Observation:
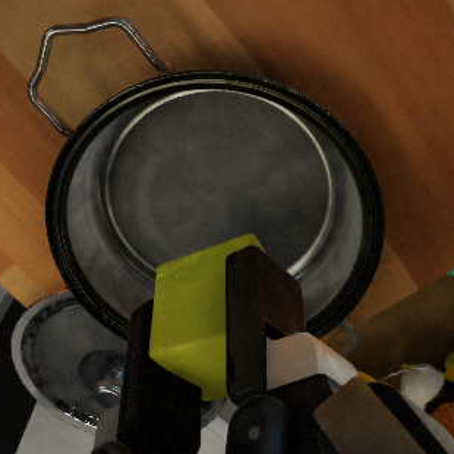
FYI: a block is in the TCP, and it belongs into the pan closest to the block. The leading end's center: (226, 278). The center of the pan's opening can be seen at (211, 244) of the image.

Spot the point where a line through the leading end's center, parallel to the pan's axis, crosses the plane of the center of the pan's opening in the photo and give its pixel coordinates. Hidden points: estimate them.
(228, 263)
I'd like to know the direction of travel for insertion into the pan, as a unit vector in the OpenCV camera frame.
[0.11, -0.51, 0.85]
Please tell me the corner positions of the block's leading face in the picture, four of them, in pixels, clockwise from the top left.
(155, 263), (252, 229), (293, 291), (205, 318)
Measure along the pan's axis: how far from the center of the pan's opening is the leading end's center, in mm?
8 mm
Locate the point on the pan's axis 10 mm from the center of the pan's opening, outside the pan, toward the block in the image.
(208, 263)
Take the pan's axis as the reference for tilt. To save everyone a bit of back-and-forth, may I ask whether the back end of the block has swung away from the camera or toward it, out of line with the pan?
Away
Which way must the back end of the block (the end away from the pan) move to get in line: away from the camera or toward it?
Toward it
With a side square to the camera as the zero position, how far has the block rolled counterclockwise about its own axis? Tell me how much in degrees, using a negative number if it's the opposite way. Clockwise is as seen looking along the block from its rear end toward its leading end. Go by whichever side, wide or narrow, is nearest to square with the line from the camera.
26
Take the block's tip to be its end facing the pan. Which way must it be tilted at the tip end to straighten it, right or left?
right
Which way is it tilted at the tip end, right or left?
left
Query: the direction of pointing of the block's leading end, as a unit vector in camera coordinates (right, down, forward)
[0.04, -0.71, 0.70]
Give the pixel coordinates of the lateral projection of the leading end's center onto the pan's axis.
(209, 258)
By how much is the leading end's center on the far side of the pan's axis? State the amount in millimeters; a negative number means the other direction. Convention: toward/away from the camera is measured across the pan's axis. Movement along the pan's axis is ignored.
6
